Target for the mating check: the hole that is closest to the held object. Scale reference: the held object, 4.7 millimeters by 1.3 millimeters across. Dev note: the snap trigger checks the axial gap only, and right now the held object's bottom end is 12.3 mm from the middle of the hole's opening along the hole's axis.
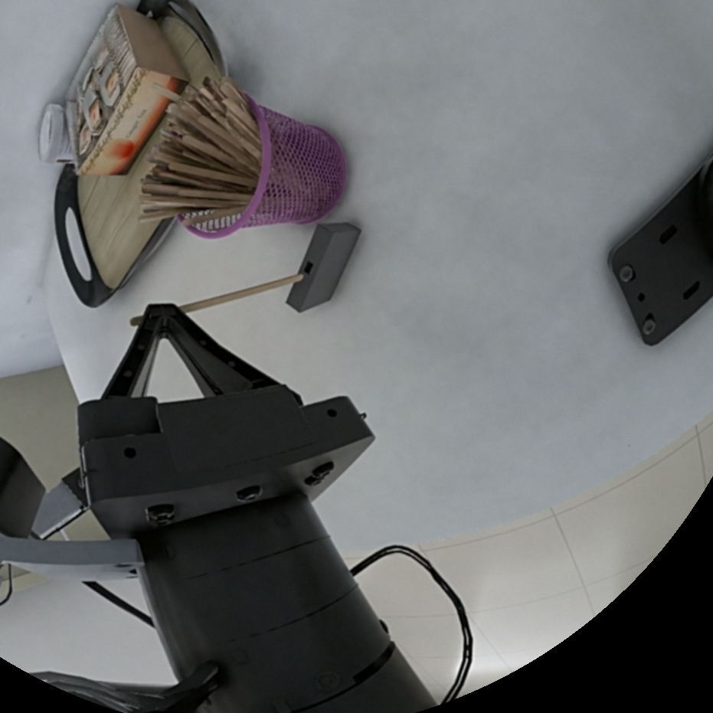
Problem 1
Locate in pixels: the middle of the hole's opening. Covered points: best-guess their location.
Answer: (308, 267)
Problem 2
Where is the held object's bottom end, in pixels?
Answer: (302, 276)
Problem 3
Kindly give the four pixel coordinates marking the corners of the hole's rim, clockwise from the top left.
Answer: (307, 260), (313, 264), (308, 274), (303, 271)
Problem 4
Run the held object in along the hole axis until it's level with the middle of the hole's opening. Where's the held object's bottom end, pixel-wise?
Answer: (312, 273)
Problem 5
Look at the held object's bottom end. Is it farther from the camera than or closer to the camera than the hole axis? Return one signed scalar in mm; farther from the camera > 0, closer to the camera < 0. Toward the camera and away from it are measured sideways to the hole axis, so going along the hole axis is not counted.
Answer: -2
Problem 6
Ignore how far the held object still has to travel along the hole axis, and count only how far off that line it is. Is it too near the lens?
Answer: Yes
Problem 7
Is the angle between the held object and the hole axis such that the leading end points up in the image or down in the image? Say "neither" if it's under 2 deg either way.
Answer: neither
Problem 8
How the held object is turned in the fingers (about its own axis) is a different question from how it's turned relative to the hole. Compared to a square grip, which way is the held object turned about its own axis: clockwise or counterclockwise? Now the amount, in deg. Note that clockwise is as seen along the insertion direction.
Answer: Can't tell exactly from this view: probably between 21 deg clockwise and 18 deg counterclockwise. I'd look again from closer, or from another side.
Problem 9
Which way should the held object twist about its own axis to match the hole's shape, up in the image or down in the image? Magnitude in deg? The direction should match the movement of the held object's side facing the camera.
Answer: Can't tell exactly from this view: probably between 13 deg up and 26 deg down. I'd look again from closer, or from another side.
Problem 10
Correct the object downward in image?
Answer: No
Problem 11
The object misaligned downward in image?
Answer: Yes
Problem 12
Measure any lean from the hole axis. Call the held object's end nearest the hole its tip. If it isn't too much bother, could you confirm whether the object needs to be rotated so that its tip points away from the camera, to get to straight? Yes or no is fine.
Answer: Yes
